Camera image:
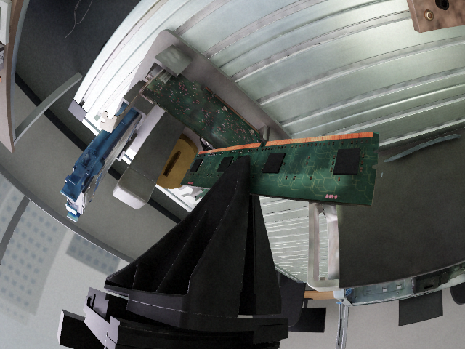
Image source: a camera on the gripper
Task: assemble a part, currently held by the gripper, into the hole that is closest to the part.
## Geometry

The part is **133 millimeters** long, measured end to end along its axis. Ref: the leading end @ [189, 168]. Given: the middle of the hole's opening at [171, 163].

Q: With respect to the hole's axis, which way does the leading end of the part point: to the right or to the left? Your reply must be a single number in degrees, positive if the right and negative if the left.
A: -12.1
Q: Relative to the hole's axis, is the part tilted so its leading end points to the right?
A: No
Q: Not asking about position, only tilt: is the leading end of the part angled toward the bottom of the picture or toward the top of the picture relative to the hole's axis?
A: Down
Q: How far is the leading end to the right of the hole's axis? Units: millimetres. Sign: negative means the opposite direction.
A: -3.2
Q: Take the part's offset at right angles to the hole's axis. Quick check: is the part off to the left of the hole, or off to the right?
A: It's off to the left.
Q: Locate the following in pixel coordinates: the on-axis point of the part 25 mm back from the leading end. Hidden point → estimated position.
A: [206, 167]
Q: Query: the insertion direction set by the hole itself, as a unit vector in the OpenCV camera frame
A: [-0.46, -0.09, 0.88]
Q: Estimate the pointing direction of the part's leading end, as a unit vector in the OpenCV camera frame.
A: [-0.63, -0.01, 0.77]
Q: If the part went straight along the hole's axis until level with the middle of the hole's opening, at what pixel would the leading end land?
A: [169, 163]
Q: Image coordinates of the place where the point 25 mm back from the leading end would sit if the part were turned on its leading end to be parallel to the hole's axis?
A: [199, 170]
